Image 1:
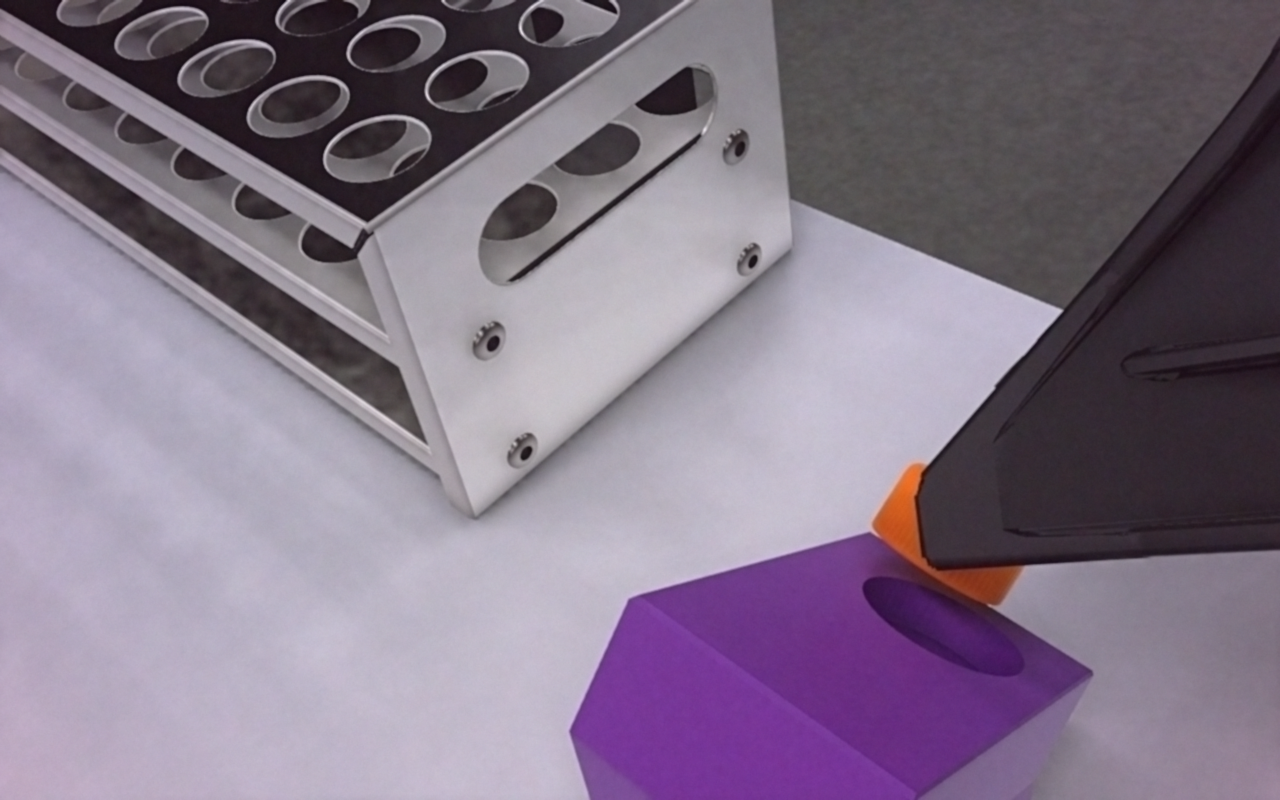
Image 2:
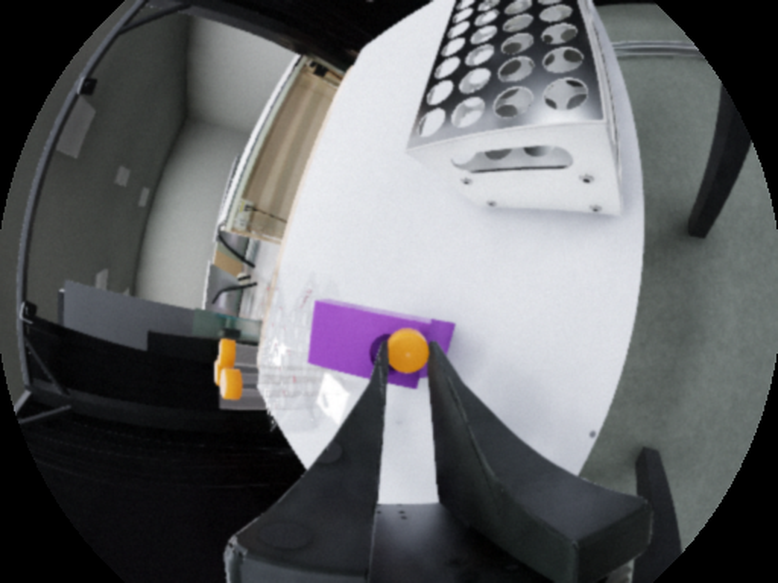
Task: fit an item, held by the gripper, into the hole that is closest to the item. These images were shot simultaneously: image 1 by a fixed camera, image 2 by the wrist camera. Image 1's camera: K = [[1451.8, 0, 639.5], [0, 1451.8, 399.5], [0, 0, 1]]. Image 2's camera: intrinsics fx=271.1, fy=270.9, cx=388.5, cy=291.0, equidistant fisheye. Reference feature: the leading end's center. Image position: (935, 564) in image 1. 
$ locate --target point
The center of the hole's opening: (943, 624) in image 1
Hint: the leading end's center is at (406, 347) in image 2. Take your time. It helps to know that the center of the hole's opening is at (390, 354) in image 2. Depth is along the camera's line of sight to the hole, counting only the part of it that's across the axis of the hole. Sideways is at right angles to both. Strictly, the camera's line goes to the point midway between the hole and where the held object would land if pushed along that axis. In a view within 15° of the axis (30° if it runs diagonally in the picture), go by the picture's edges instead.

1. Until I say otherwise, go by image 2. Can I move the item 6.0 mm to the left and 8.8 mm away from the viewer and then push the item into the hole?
No. Tilt the item's back end 10 degrees to the left, pivoting on its leading end. Then make that move, and slide it straight in.
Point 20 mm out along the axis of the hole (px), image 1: (1010, 496)
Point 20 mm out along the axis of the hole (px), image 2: (384, 365)
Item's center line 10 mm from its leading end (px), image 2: (407, 353)
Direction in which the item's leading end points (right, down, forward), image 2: [0.01, -0.12, 0.99]
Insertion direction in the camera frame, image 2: [0.16, -0.04, 0.99]
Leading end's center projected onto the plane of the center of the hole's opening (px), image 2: (407, 345)
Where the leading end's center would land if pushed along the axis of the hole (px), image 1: (922, 588)
